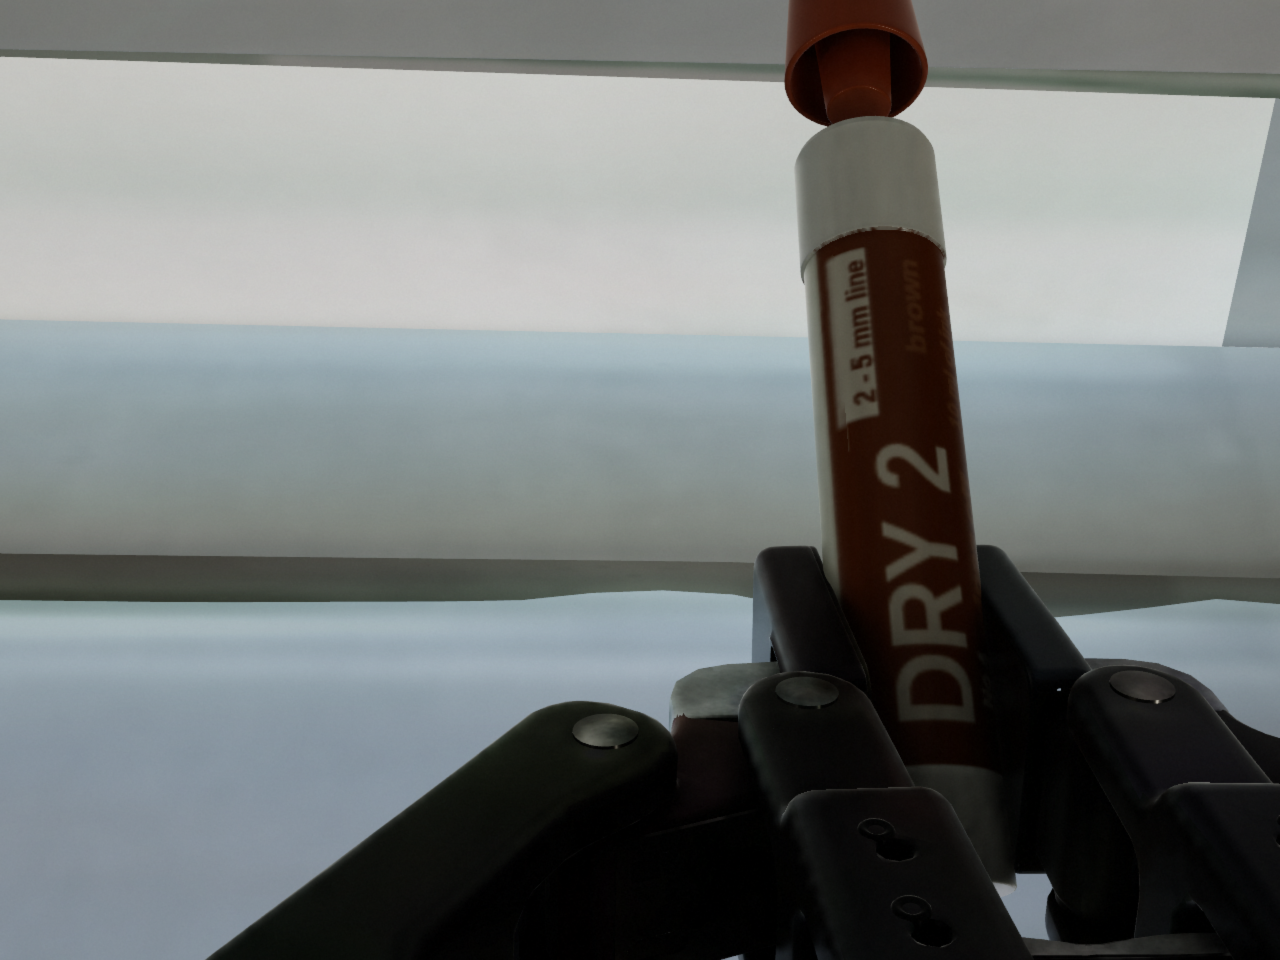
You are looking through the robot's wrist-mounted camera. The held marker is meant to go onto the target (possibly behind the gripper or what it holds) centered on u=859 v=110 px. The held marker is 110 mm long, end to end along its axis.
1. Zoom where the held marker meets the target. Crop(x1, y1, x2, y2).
crop(700, 20, 1050, 370)
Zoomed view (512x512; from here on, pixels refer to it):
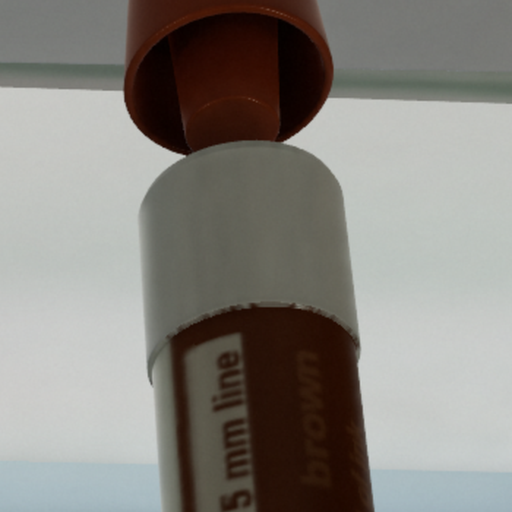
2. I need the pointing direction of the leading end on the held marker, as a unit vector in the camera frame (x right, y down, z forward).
[-0.01, -0.91, 0.42]
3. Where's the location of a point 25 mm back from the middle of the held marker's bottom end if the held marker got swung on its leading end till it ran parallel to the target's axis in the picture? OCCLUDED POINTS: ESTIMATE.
[263, 437]
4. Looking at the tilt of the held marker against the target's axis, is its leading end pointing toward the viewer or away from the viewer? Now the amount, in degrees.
toward, 4°
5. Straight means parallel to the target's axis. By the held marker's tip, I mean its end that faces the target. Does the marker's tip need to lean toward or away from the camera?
It needs to lean away from the camera.
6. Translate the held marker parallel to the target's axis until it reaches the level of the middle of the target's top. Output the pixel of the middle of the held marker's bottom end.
[231, 131]
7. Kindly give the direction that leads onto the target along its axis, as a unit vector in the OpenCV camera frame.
[0.00, -0.87, 0.49]
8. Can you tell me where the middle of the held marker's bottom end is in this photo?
[238, 202]
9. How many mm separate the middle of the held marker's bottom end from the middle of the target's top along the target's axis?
8.2 mm
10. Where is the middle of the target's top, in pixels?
[232, 132]
